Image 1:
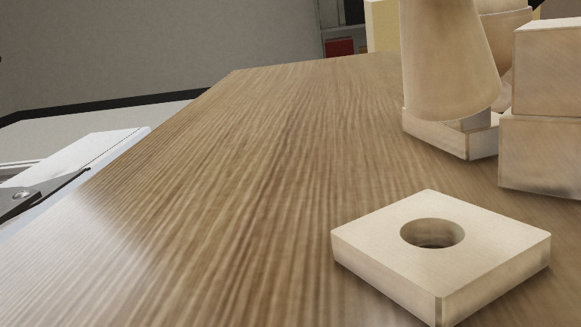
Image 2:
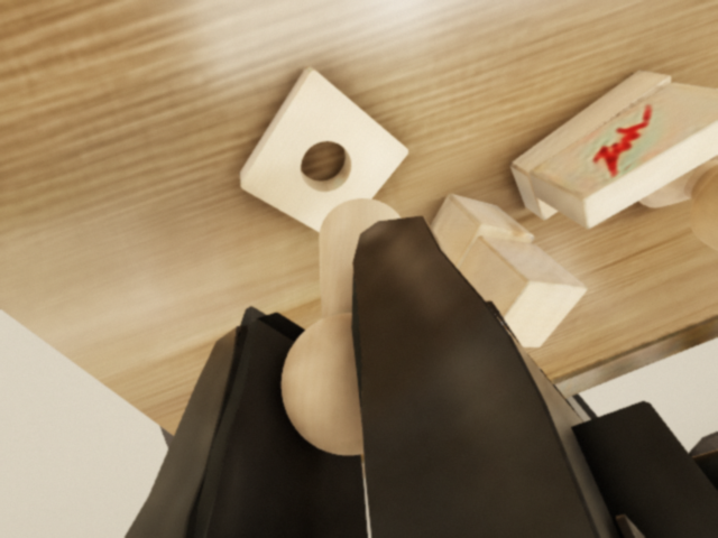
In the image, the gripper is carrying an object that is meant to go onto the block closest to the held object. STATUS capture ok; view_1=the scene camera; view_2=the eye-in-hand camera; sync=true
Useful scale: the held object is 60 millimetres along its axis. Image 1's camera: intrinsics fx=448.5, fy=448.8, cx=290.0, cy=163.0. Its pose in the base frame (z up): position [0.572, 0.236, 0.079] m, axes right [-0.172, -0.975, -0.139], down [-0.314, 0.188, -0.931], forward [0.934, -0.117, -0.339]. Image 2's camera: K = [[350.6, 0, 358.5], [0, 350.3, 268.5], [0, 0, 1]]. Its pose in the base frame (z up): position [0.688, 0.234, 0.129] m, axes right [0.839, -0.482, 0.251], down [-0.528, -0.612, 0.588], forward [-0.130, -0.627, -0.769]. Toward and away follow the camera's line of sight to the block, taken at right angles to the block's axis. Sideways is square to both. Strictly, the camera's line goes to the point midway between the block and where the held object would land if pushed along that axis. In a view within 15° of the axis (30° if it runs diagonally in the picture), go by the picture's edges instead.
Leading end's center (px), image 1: (451, 95)
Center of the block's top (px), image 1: (433, 232)
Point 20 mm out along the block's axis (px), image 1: (431, 168)
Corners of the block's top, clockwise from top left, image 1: (328, 231), (428, 187), (554, 233), (441, 300)
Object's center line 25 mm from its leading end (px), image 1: (434, 4)
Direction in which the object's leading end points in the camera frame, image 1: [0.35, 0.77, 0.53]
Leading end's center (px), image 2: (363, 240)
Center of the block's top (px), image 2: (326, 168)
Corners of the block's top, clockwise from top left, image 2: (312, 67), (410, 151), (336, 242), (237, 187)
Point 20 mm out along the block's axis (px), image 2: (338, 192)
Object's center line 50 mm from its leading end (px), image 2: (349, 379)
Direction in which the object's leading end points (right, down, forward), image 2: [0.05, -0.50, 0.87]
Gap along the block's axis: 0.0397 m
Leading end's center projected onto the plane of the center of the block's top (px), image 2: (334, 183)
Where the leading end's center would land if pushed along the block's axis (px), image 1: (453, 228)
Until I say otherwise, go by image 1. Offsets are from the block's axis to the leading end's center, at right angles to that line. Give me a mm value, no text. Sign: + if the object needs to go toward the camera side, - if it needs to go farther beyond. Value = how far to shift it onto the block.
2.4
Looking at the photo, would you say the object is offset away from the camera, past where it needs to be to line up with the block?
Yes
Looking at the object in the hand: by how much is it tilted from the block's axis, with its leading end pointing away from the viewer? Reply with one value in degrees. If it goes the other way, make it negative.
17.2
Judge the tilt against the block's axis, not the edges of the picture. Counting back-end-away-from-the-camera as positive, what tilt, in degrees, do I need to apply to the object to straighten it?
17.2 degrees
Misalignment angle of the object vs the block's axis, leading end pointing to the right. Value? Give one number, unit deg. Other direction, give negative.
8.4
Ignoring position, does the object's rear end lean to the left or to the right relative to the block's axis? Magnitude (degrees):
Left, 8.4°
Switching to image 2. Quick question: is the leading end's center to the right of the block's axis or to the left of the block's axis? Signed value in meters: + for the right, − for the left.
0.0003
